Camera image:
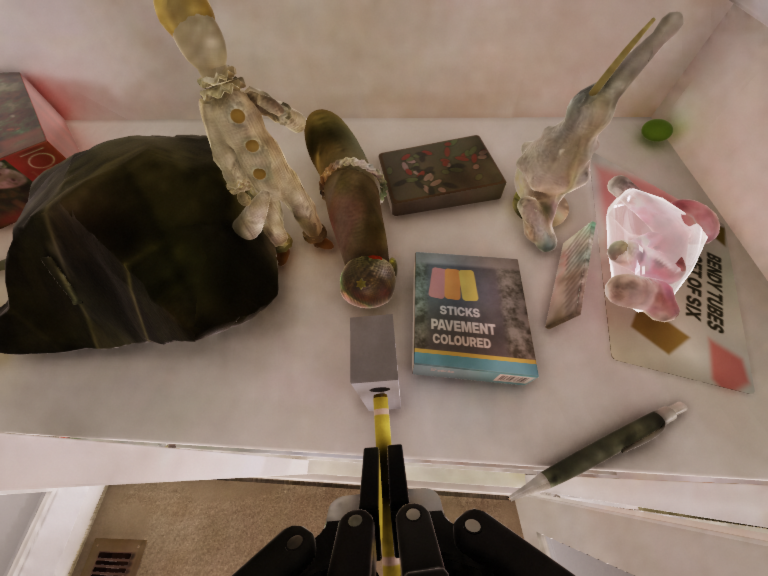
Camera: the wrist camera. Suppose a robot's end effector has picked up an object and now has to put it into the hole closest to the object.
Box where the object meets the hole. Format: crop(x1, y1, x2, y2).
crop(310, 370, 420, 480)
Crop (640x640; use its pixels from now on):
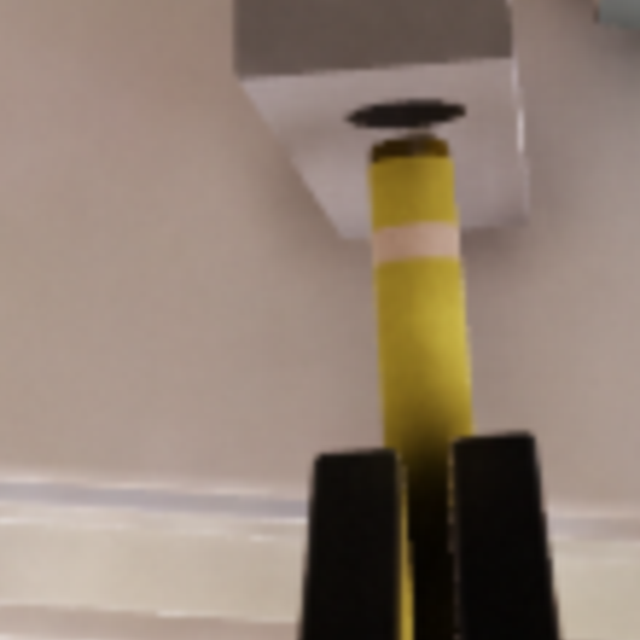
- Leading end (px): [408, 143]
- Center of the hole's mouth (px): [405, 115]
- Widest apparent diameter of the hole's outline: 121 px
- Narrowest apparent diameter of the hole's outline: 28 px
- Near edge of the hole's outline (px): [404, 100]
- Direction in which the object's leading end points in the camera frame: [-0.08, -0.85, 0.52]
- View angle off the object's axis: 78°
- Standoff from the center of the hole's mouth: 2.1 mm
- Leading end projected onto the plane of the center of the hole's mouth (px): [407, 120]
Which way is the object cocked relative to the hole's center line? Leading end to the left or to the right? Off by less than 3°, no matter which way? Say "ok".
ok
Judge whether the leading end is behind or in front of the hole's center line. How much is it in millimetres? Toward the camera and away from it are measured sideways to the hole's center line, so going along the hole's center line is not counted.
Can't tell exactly from this view: somewhere between 1.0 mm in front and 10.0 mm behind. I'd look again from closer, or from another side.
